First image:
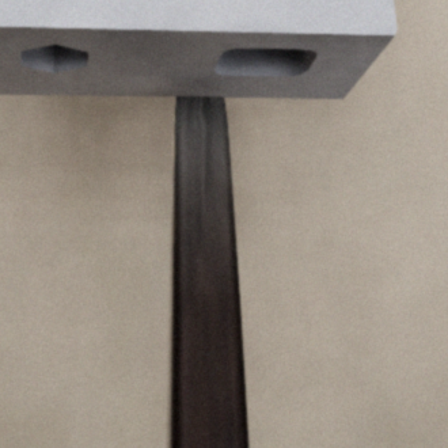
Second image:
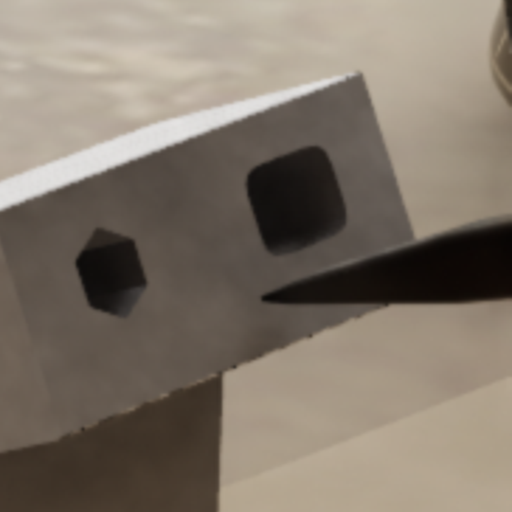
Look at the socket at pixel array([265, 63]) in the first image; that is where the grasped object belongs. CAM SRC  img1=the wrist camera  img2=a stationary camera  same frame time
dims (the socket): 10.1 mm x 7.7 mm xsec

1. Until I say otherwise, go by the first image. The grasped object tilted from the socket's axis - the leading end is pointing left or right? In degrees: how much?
1 degree right
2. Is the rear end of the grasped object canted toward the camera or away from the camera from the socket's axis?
Away
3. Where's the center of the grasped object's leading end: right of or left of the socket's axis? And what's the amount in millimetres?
7 mm left
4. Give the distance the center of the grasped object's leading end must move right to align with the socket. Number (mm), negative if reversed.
7
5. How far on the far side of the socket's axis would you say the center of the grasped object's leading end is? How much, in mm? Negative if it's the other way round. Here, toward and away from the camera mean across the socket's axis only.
5
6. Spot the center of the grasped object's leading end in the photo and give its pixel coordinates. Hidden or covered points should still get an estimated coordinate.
[200, 97]
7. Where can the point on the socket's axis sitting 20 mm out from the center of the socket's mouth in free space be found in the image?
[278, 254]
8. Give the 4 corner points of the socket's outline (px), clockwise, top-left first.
[224, 47], [321, 49], [303, 77], [211, 75]
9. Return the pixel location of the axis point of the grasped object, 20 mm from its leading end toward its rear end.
[204, 284]
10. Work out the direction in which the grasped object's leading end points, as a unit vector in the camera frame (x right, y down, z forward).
[-0.02, -0.94, 0.33]
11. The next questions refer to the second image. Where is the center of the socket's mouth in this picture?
[296, 200]
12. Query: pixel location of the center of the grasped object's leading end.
[283, 290]
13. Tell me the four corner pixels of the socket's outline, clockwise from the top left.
[240, 172], [324, 139], [352, 228], [269, 262]
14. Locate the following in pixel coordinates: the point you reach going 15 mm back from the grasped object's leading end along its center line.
[410, 271]
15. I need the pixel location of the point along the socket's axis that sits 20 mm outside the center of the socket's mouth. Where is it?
[465, 160]
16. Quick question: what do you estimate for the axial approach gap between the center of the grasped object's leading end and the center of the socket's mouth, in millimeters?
2
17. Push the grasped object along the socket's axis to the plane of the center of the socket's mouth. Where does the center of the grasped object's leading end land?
[270, 293]
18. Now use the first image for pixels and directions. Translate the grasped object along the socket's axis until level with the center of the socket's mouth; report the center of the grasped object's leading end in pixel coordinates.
[199, 83]
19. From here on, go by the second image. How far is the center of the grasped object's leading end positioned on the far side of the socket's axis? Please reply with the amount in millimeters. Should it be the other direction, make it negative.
-5
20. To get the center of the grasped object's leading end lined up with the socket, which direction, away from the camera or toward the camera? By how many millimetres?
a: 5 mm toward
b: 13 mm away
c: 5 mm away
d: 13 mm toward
c
